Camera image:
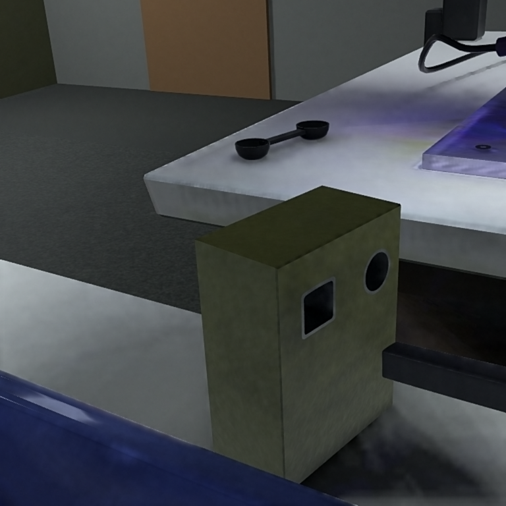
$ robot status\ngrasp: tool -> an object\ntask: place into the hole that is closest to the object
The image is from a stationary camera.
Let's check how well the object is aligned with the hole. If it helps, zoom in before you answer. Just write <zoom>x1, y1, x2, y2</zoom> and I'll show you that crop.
<zoom>240, 210, 470, 440</zoom>
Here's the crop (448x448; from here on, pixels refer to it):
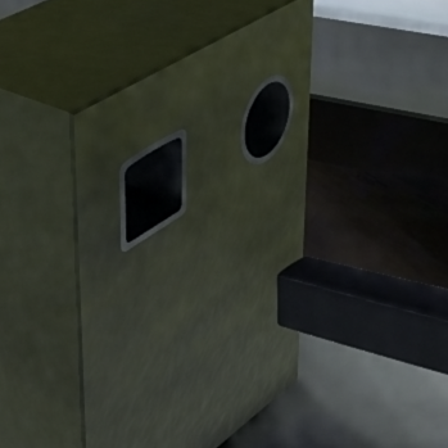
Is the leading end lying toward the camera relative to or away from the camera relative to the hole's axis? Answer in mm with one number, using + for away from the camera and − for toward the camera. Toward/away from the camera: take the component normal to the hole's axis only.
5
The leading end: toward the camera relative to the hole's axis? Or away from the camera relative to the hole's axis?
Away
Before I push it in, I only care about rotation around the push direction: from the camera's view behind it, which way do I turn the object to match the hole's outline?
Counterclockwise
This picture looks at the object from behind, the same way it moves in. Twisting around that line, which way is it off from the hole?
Clockwise.
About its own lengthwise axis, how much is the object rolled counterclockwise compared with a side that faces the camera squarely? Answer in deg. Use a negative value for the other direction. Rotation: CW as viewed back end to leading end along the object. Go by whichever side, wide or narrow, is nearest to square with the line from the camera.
27
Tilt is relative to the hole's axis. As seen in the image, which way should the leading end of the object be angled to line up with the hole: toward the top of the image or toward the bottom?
top
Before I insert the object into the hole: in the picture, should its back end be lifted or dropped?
Dropped
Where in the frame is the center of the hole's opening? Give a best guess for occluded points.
(154, 188)
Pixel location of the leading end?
(289, 289)
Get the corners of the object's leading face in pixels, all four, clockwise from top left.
(274, 272), (304, 252), (304, 306), (275, 327)
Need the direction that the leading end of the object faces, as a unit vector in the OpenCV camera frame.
[-0.76, -0.12, 0.64]
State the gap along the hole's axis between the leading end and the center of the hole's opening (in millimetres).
24 mm
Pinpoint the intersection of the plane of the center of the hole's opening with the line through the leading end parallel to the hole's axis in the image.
(157, 235)
